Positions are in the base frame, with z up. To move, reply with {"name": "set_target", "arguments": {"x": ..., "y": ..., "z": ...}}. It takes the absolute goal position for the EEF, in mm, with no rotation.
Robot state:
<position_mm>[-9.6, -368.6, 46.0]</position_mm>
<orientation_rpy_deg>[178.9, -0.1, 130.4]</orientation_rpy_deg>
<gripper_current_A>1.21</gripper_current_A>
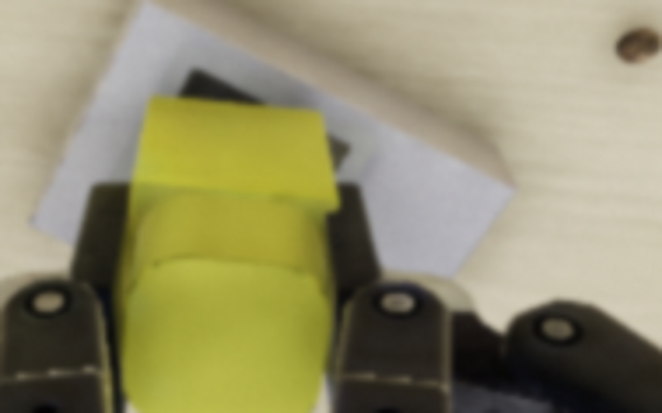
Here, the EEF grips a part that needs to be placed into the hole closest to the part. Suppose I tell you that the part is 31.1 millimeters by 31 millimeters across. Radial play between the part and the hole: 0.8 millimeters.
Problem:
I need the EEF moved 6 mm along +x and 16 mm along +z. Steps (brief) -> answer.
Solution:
Now at [-9.6, -368.6, 46.0]
Move by [6.0, 0.0, 16.0]
x: -9.6 + 6.0 = -3.6
y: -368.6 + 0.0 = -368.6
z: 46.0 + 16.0 = 62.0
Answer: {"name": "set_target", "arguments": {"x": -3.6, "y": -368.6, "z": 62.0}}
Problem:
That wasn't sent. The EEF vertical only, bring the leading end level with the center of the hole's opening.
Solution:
{"name": "set_target", "arguments": {"x": -9.6, "y": -368.6, "z": 44.5}}
